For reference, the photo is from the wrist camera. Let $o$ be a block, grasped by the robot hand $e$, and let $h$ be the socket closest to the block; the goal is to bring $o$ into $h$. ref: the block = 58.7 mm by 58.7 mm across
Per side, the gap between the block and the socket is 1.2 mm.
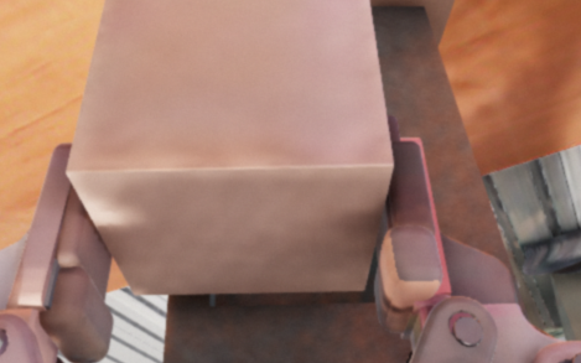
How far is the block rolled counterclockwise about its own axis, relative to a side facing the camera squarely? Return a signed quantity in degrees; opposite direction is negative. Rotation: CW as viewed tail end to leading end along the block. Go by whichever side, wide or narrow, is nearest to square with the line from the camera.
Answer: -6.5

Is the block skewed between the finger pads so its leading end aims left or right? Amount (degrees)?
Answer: left, 0.1 degrees

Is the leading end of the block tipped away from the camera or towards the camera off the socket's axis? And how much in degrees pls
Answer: away, 5.8 degrees

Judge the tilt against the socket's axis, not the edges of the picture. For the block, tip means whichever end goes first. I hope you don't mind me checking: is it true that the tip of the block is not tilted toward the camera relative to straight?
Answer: Yes

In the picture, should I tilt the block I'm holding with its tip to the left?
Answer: Yes

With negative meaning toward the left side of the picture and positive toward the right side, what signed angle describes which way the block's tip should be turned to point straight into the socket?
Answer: -3.5°

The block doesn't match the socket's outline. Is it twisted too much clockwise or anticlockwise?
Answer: clockwise

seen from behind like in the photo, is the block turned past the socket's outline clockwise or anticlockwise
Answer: clockwise

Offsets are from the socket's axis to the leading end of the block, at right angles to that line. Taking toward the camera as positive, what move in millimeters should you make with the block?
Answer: -4.5 mm

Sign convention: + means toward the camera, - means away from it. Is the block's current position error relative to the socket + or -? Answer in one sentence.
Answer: The error is +.

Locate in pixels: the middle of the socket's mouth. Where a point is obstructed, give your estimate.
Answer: (314, 208)

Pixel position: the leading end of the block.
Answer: (250, 193)

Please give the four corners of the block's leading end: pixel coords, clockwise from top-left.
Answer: (157, 113), (346, 108), (365, 291), (133, 296)

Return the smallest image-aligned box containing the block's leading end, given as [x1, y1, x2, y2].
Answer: [133, 108, 365, 296]

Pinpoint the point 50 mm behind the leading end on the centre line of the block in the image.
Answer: (237, 76)

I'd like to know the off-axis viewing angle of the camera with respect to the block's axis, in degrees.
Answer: 30.4 degrees

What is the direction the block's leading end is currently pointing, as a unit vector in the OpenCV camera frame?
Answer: [0.03, 0.60, 0.80]

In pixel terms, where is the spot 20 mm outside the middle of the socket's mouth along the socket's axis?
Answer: (321, 166)

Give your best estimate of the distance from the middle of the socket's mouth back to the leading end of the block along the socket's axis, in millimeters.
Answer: 10.9 mm

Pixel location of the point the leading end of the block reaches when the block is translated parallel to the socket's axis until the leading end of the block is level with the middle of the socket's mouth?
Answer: (250, 214)
